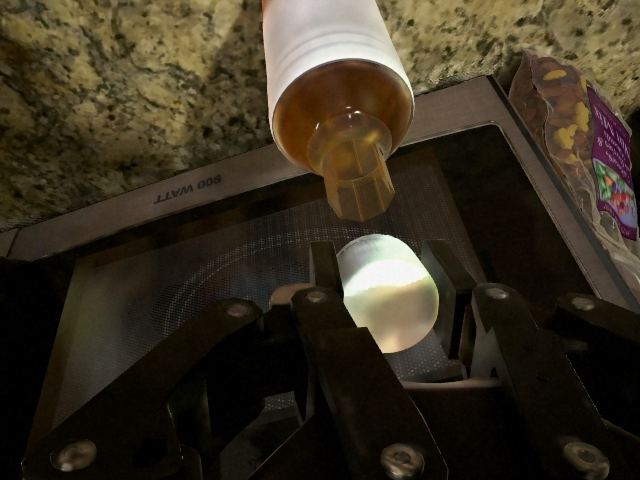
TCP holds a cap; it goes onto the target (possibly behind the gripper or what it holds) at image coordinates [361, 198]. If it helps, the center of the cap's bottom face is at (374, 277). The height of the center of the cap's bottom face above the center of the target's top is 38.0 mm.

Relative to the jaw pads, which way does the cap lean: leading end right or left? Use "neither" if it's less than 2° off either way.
neither
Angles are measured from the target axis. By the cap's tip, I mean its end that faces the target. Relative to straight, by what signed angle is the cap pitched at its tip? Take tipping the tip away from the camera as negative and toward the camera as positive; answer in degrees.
-27.3°
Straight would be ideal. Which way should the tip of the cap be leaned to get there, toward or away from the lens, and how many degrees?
Toward the lens, 27.3°
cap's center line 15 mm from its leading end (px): (382, 298)
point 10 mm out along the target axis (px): (366, 216)
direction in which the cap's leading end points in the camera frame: [-0.06, -0.34, 0.94]
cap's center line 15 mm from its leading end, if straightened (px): (383, 315)
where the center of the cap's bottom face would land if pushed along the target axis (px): (356, 199)
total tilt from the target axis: 27.5°
